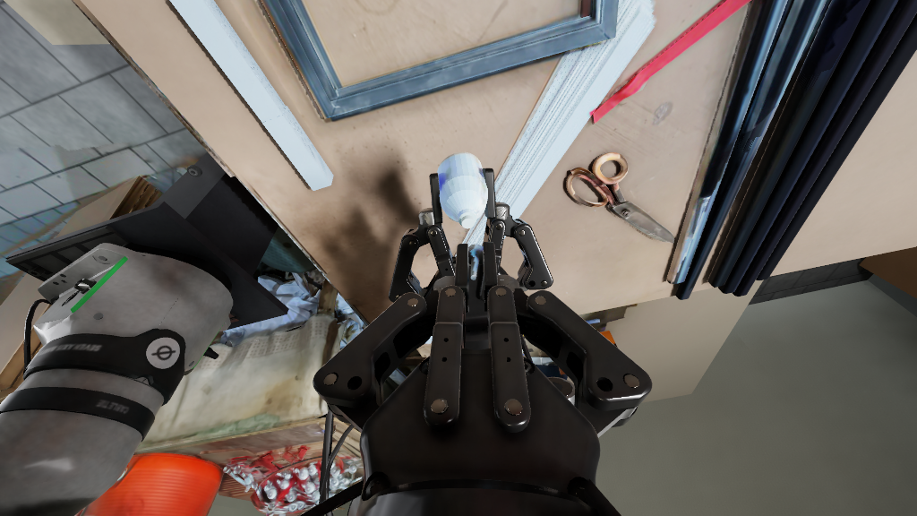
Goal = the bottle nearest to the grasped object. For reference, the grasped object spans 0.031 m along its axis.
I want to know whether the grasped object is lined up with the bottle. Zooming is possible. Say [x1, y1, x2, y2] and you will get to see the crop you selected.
[430, 180, 560, 310]
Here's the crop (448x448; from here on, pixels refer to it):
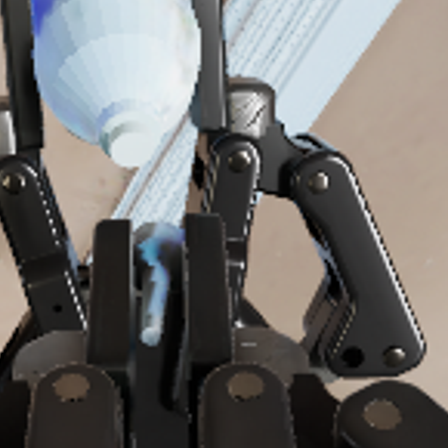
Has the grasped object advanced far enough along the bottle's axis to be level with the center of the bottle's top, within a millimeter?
No
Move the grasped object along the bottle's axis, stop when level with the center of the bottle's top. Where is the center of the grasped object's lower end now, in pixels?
(140, 148)
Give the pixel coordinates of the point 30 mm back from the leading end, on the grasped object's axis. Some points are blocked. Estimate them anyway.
(149, 329)
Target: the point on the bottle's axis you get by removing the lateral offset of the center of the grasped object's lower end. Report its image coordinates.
(149, 255)
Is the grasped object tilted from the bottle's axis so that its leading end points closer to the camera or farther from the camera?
Farther
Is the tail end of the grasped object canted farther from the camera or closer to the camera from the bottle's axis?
Closer
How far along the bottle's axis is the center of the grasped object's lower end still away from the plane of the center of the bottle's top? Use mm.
31 mm
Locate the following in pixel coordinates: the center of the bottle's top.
(132, 150)
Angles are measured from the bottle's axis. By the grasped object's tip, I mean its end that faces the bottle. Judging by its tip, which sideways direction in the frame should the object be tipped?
Left
